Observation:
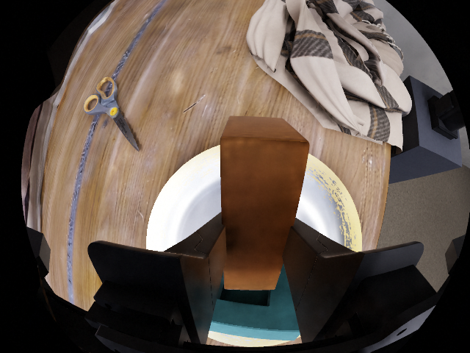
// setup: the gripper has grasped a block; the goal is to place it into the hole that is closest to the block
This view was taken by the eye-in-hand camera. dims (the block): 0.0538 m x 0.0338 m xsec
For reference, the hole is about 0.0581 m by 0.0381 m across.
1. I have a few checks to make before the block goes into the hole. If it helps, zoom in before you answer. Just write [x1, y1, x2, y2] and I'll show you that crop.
[120, 93, 380, 353]
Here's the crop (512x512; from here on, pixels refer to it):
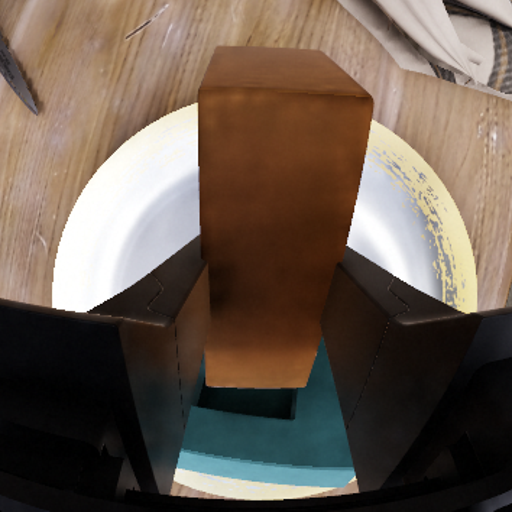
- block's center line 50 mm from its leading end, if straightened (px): [265, 227]
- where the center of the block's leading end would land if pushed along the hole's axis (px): [253, 349]
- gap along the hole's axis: 1.25 cm
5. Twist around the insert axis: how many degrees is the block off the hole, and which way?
8°, counterclockwise
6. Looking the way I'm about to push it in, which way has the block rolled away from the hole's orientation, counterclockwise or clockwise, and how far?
Counterclockwise, 8°.
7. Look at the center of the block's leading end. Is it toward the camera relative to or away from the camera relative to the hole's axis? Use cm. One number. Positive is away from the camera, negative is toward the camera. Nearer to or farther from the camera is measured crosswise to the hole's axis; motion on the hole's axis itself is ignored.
0.17
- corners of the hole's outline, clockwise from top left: [220, 296], [302, 306], [295, 420], [189, 405]
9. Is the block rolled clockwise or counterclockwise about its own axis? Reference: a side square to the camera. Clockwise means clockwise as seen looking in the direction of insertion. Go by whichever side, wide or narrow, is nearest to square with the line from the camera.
counterclockwise
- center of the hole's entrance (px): [253, 352]
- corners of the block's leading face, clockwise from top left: [215, 281], [292, 283], [305, 389], [205, 388]
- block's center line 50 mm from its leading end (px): [265, 227]
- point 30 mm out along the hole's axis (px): [258, 304]
